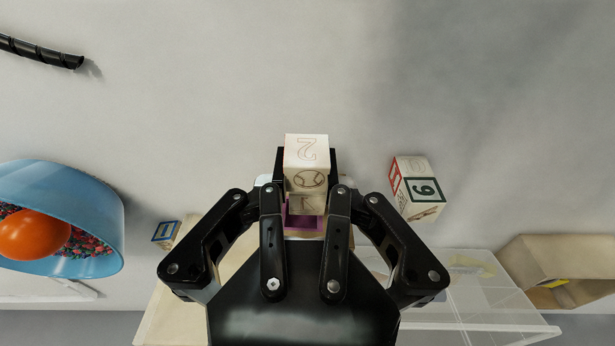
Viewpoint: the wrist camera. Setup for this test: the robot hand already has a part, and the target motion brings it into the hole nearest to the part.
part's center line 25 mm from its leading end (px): (306, 153)
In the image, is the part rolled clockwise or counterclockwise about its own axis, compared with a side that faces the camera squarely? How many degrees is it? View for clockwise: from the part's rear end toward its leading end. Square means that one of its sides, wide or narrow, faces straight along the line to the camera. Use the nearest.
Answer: counterclockwise, 3°
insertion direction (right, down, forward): [-0.08, 0.69, 0.72]
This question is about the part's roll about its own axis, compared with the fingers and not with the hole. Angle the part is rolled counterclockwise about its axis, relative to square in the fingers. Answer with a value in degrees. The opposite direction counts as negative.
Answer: 1
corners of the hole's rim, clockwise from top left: (286, 198), (318, 200), (319, 228), (283, 226)
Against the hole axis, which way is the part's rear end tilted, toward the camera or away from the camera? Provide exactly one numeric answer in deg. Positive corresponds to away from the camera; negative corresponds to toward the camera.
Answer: -7
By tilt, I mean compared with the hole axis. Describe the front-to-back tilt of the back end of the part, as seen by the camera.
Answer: Leaning toward the camera
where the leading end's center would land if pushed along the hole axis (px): (301, 215)
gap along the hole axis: 0.052 m
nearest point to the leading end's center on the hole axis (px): (306, 173)
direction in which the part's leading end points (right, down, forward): [-0.04, 0.60, 0.80]
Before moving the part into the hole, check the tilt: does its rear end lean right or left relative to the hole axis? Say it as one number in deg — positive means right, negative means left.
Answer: -2
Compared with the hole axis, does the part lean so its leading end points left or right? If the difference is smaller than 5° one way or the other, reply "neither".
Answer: neither
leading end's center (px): (305, 175)
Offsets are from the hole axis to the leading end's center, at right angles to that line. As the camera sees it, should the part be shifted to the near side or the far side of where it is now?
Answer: the far side
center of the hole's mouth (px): (302, 213)
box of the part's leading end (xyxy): [284, 160, 326, 193]
